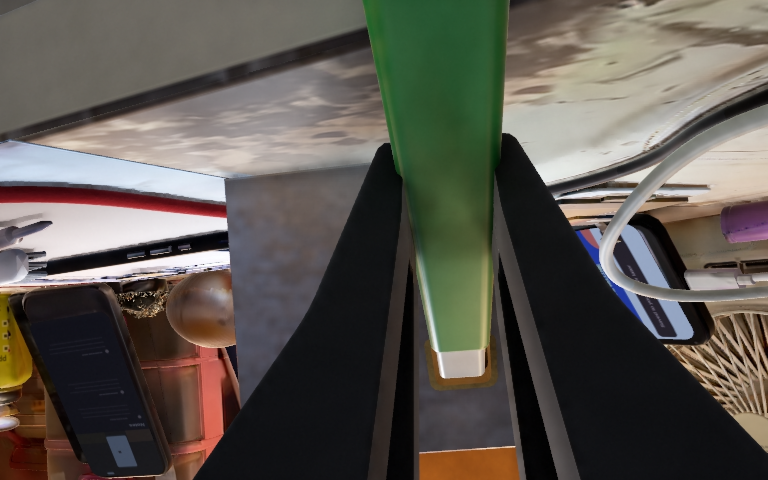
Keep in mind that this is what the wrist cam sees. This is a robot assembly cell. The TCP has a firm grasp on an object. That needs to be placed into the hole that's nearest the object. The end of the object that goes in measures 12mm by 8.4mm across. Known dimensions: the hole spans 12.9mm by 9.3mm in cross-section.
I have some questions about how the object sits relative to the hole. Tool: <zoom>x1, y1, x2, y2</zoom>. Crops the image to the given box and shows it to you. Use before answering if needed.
<zoom>300, 200, 580, 480</zoom>
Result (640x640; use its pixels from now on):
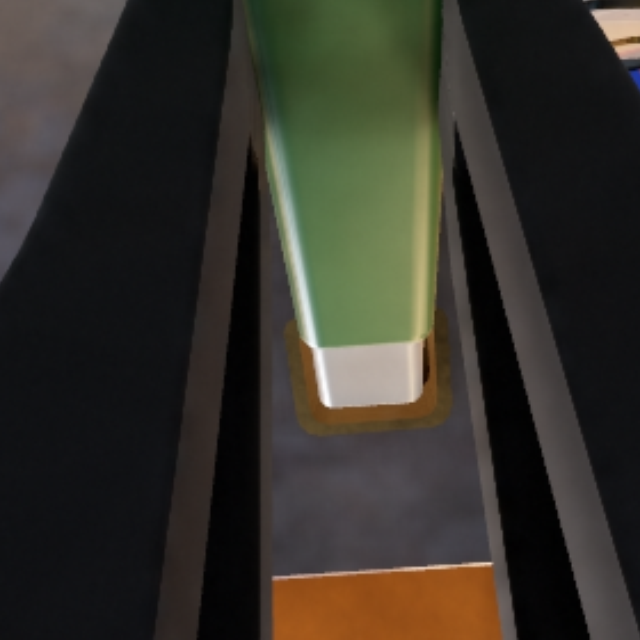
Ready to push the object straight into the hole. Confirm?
Not yet. Tilt the object's rear end 26 degrees toward the bottom of the picture, pivoting on its leading end. Then push it straight in.
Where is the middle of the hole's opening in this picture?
(370, 371)
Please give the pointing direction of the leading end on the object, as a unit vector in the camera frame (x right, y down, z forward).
[0.12, 0.50, 0.86]
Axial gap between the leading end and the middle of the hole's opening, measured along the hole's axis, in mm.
Unclear when looking along the axis: probably 0 to 10 mm. A side view would help.
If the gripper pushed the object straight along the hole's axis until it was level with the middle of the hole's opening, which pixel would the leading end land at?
(369, 371)
